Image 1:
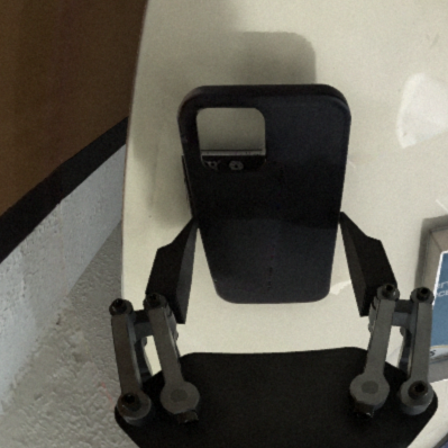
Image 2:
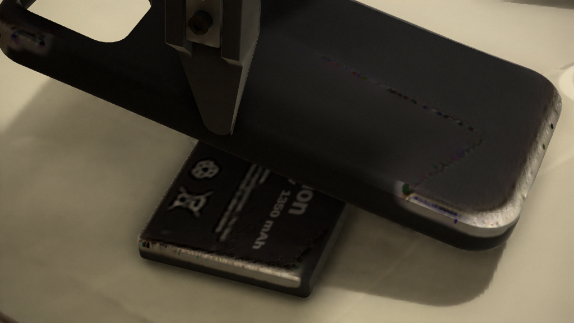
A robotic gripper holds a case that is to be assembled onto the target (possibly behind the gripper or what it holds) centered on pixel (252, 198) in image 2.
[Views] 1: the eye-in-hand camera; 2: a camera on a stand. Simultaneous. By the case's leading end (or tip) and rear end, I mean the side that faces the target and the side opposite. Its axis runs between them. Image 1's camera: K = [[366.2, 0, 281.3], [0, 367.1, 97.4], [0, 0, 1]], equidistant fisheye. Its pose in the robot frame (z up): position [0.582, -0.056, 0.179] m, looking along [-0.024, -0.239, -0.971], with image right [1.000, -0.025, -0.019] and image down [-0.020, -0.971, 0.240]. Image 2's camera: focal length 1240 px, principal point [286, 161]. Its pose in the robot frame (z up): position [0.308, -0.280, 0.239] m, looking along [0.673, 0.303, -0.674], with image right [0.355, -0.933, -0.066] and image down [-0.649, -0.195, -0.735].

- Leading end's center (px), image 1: [268, 214]
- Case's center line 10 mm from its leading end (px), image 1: [268, 228]
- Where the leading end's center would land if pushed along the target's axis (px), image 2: [285, 140]
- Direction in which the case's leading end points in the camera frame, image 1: [-0.04, -0.48, 0.88]

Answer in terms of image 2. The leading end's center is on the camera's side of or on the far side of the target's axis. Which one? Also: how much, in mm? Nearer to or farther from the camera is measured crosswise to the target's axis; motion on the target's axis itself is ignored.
24.3 mm to the far side

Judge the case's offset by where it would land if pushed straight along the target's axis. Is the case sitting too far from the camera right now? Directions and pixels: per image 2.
Yes

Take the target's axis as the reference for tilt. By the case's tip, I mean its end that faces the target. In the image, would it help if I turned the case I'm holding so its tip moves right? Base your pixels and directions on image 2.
Yes

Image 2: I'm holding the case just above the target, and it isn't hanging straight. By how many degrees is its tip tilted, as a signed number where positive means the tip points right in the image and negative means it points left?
-15°
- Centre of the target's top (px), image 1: [226, 194]
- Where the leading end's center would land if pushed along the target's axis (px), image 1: [270, 194]

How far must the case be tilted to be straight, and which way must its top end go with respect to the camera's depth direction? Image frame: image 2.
4 degrees, top end away from the camera

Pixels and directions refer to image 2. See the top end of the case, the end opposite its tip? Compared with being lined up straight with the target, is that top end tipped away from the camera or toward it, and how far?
Toward the camera, 4 degrees.

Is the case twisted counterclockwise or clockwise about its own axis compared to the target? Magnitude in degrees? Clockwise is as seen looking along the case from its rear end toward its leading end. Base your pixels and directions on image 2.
0°

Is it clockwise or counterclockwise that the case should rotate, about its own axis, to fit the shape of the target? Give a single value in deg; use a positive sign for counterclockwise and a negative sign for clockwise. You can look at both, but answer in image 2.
0
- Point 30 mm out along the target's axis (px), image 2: [243, 121]
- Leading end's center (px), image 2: [279, 82]
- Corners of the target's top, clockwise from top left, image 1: [179, 153], [267, 153], [270, 231], [190, 229]
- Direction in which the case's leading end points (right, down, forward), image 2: [-0.19, 0.69, 0.69]
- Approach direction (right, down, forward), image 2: [0.07, 0.74, 0.67]
